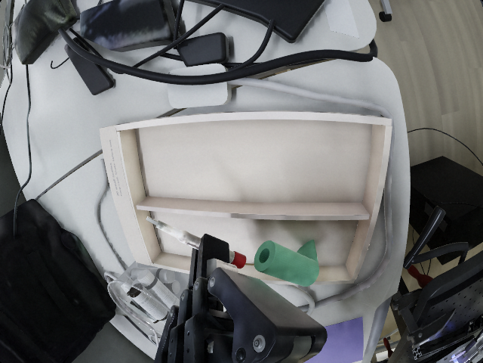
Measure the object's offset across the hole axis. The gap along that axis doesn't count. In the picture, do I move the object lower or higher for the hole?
Move it higher in the picture.
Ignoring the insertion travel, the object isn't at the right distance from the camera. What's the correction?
Bring it closer to the camera.
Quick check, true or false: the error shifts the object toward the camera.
False
